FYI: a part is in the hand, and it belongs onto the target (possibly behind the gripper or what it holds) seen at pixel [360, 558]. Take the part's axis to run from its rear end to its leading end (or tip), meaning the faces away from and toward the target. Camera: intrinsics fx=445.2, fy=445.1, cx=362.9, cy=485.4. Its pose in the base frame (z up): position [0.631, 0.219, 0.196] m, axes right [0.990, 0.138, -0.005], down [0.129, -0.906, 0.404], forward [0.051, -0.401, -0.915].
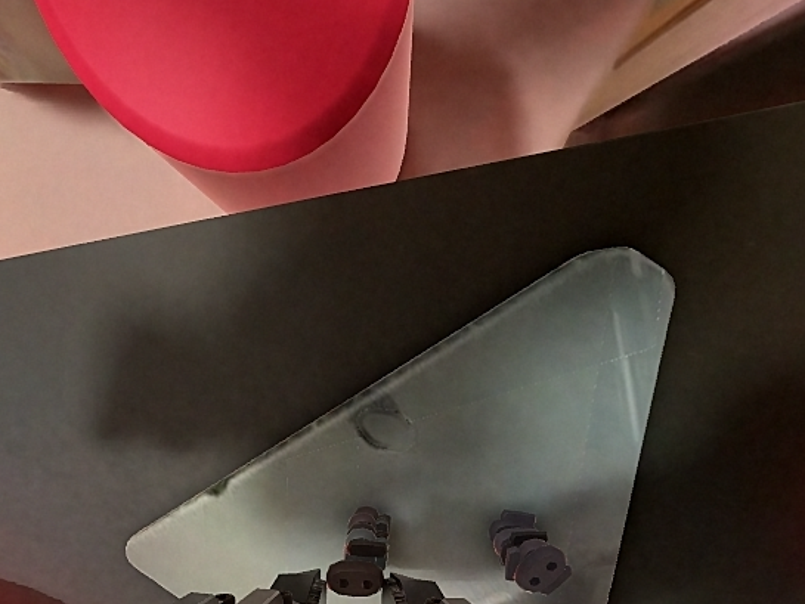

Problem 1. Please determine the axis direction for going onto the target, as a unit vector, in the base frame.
[0.00, 0.00, -1.00]
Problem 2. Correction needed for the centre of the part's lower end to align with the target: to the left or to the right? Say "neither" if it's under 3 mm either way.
neither
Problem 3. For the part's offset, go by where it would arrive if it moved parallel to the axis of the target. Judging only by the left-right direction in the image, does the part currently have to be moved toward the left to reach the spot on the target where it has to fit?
No
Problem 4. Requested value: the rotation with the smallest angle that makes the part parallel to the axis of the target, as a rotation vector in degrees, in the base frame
[-2, -1, 0]
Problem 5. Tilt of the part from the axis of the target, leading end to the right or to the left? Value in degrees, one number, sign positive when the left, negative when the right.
1
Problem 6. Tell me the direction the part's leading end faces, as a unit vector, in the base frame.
[-0.02, 0.03, -1.00]
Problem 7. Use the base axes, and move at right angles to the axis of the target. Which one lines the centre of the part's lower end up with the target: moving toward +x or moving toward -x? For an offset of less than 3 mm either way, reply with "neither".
neither
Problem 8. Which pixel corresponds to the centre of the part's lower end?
(355, 572)
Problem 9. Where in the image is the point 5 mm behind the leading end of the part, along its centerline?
(355, 580)
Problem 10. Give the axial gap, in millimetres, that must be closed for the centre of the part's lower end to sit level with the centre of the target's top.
9.6 mm
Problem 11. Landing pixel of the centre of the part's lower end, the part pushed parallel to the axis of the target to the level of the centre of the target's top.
(355, 558)
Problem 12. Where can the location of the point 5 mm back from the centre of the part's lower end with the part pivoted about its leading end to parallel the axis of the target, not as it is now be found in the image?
(354, 580)
